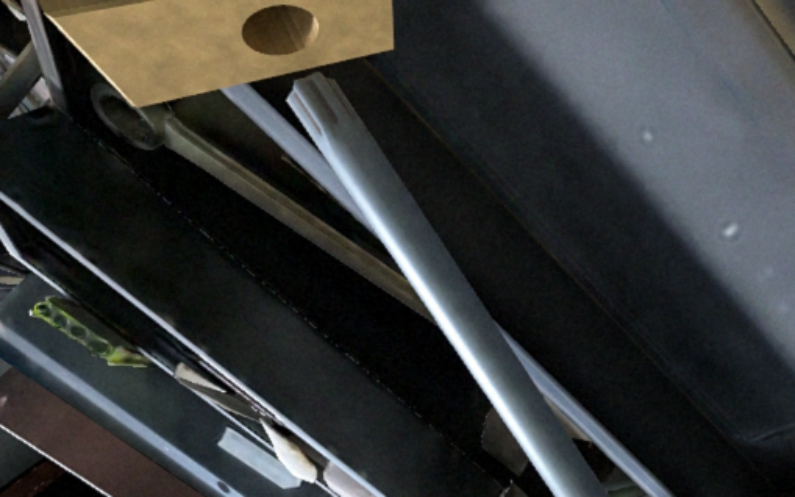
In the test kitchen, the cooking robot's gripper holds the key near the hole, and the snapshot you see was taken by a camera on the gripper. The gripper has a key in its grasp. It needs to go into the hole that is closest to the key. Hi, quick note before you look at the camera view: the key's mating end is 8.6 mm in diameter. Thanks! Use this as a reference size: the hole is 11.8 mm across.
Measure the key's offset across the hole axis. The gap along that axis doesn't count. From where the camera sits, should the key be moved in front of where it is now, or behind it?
in front

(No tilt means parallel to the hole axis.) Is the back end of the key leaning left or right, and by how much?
Right, 9°

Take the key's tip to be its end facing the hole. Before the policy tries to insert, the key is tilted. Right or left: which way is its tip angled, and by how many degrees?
Left, 9 degrees

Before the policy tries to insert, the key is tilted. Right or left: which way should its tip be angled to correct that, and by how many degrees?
Right, 9 degrees
